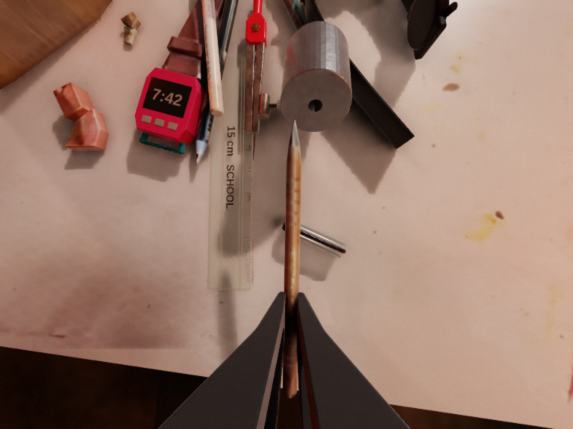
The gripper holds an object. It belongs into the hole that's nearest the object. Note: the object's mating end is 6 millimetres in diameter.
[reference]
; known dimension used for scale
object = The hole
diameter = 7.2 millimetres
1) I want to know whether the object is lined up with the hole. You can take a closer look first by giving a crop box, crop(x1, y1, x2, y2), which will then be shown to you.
crop(240, 50, 390, 200)
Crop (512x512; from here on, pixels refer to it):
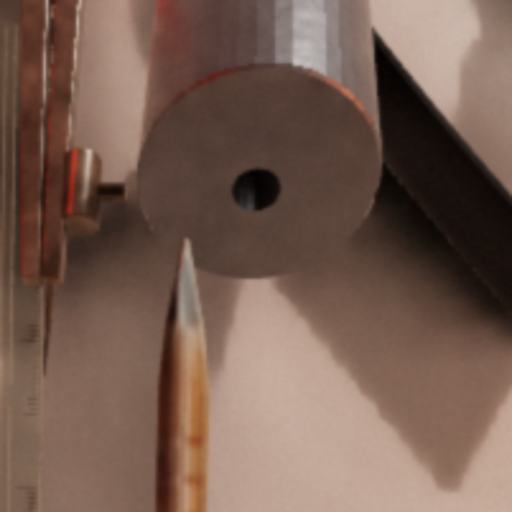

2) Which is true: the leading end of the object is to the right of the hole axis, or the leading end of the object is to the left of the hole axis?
Left

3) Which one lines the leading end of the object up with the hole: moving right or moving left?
Right

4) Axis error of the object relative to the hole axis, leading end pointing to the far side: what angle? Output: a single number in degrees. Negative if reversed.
-26

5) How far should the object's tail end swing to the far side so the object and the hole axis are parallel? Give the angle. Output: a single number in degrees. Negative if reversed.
-26

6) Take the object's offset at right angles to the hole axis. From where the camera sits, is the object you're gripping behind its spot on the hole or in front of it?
In front
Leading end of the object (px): (185, 239)
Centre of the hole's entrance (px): (256, 190)
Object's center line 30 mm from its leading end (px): (181, 460)
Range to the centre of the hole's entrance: 11.9 cm
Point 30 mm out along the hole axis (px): (253, 351)
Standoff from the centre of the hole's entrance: 15.1 mm
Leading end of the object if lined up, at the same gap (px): (254, 266)
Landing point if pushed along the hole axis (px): (190, 162)
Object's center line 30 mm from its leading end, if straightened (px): (172, 425)
